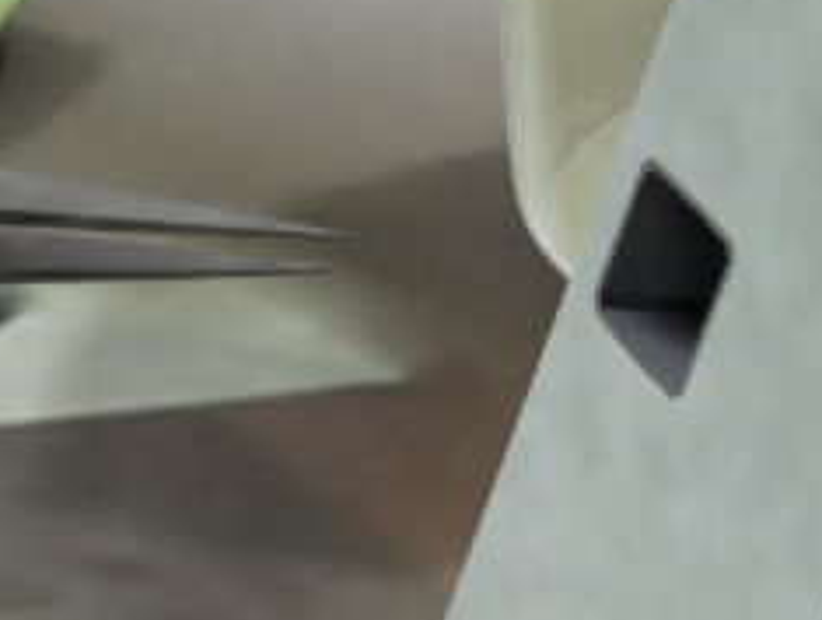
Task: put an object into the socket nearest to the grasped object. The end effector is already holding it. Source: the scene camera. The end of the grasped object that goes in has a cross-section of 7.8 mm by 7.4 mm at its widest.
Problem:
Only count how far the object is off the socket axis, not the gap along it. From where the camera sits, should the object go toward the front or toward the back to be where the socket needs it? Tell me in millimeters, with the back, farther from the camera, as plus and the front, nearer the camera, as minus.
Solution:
+3 mm

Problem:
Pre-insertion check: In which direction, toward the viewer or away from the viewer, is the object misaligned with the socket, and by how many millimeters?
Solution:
Toward the viewer, 3 mm

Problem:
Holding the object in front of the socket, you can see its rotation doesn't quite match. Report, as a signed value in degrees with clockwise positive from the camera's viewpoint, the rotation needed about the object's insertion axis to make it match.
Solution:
-6 degrees

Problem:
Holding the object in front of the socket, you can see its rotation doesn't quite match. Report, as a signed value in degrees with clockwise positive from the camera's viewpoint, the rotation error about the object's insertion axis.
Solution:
+6 degrees

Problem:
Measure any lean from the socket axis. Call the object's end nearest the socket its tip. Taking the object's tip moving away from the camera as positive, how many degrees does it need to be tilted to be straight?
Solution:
-3°

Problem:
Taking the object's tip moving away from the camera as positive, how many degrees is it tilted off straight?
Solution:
3°

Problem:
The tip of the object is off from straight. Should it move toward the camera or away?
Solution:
toward
